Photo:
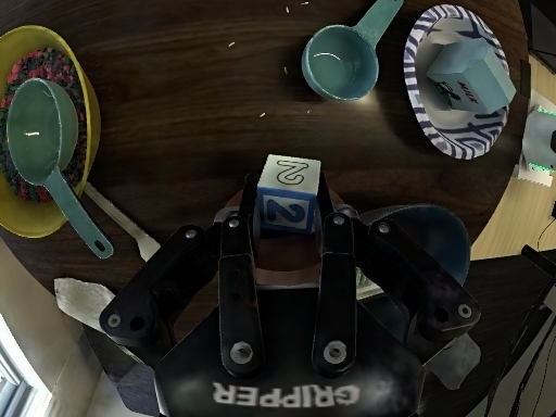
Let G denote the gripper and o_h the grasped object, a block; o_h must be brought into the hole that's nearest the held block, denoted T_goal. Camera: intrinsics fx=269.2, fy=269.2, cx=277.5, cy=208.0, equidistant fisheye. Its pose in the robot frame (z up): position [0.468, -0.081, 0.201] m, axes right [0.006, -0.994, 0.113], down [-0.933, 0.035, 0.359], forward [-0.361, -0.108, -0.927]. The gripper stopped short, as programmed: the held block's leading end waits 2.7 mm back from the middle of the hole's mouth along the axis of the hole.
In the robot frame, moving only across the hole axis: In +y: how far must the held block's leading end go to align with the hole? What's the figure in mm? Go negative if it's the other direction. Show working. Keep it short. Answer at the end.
Move right ≈ -2.8 mm, along [0.06, -0.99, 0.12]
Move away from the camera ≈ 0.2 mm, along [0.37, -0.09, -0.92]
y: -2.8 × -0.99 + 0.2 × -0.09 = 2.8 mm
Answer: 2.8

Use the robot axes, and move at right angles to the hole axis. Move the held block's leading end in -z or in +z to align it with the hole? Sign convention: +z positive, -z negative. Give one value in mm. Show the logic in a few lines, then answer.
Move right ≈ -2.8 mm, along [0.06, -0.99, 0.12]
Move away from the camera ≈ 0.2 mm, along [0.37, -0.09, -0.92]
z: -2.8 × 0.12 + 0.2 × -0.92 = -0.5 mm
Answer: -0.5

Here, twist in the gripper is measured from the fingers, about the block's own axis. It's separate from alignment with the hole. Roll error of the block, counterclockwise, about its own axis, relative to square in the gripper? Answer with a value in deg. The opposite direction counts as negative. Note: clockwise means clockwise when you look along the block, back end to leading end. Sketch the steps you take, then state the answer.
Across its leading end, its midline runs from (264, 209) to (313, 215)
Square in the fingers, that would run from (263, 212) to (313, 212)
So it's rolled about 10° clockwise
Answer: -10

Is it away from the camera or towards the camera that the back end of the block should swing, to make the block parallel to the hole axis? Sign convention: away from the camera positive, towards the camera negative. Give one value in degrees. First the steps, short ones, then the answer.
If it were straight, the block would be seen about 46° from end-on
It's seen about 45° from end-on
Its back end leans 46 - 45 = 1° towards the camera, so its leading end points away from the camera
Answer: 1

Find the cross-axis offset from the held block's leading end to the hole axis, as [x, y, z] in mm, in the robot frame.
[-0.1, 2.8, -0.5]

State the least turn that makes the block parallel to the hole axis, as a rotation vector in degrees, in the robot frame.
[-2, 2, 4]

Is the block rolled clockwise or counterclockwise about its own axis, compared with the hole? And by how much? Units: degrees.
Clockwise, 19°

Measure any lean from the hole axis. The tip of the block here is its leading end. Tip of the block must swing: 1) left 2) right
2

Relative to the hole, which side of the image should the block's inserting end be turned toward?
Right

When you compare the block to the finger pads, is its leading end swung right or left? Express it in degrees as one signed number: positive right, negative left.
-3

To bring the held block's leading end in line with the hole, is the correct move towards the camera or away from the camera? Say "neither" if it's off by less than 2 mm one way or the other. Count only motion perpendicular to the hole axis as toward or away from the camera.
neither

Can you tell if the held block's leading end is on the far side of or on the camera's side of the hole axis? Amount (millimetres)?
Camera's side, 0.2 mm

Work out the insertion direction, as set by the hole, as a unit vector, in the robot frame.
[-0.93, -0.11, -0.36]
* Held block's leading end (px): (288, 212)
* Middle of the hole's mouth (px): (284, 215)
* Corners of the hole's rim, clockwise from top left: (255, 201), (303, 194), (316, 231), (261, 240)
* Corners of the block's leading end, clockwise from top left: (269, 192), (315, 198), (311, 235), (258, 227)
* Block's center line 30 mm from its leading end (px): (290, 172)
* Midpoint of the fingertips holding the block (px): (285, 187)
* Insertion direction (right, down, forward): [0.06, 0.73, 0.68]
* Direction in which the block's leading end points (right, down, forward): [-0.01, 0.71, 0.70]
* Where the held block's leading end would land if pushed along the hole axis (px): (288, 215)
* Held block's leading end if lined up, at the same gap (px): (284, 212)
